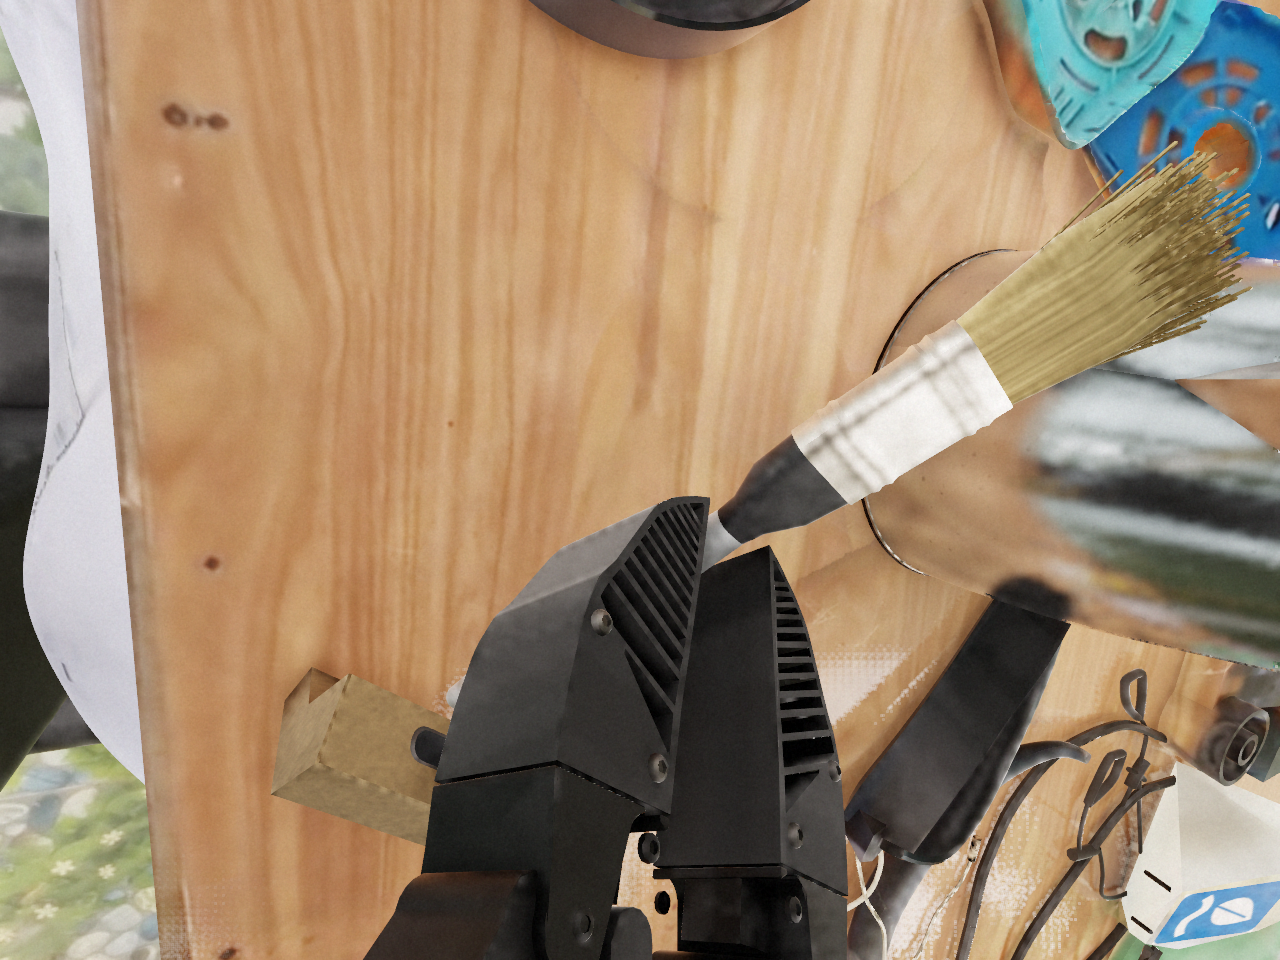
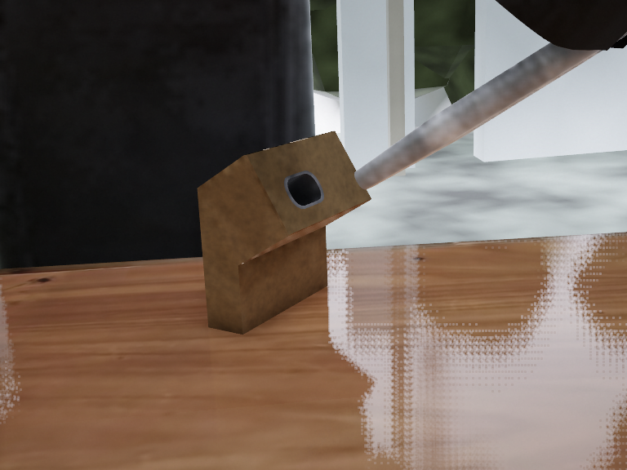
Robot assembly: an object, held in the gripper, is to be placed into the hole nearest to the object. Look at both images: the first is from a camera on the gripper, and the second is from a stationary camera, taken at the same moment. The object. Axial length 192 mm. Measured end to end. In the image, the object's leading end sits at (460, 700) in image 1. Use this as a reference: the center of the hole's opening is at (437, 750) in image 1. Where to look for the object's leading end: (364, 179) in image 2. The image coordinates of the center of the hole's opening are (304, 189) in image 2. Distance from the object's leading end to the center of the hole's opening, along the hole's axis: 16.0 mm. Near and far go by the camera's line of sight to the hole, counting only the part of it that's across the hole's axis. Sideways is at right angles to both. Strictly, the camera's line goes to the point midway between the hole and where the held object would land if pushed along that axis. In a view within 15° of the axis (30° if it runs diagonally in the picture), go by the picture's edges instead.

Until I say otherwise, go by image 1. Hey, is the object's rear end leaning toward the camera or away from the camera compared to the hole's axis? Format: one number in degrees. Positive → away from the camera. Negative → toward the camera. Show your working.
Leading end at (460, 700)
50 mm back along its center line: (587, 618)
If it were straight, that would be at (587, 616)
The difference has a component of 1.4 px toward the camera
At about 2.29 px/mm, that's 1.4 / 2.29 = 0.6 mm
Its rear end leans asin(0.6 / 50) = 1° that way, so its leading end points away from the camera
Answer: -1
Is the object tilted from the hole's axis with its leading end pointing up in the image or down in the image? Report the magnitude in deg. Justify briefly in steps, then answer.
Leading end at (460, 700)
50 mm back along its center line: (587, 618)
If it were straight, that would be at (587, 616)
The difference has a component of 1.8 px down in the image
At about 4.11 px/mm, that's 1.8 / 4.11 = 0.4 mm
Its rear end leans asin(0.4 / 50) = 0° that way
Answer: 0°
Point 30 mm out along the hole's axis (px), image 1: (506, 706)
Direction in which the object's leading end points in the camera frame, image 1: [-0.74, 0.54, 0.39]
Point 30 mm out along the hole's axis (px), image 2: (382, 140)
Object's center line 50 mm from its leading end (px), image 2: (513, 86)
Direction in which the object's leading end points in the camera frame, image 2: [-0.70, 0.42, 0.58]
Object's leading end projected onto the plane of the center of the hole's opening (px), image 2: (324, 203)
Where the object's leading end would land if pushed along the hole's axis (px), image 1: (425, 723)
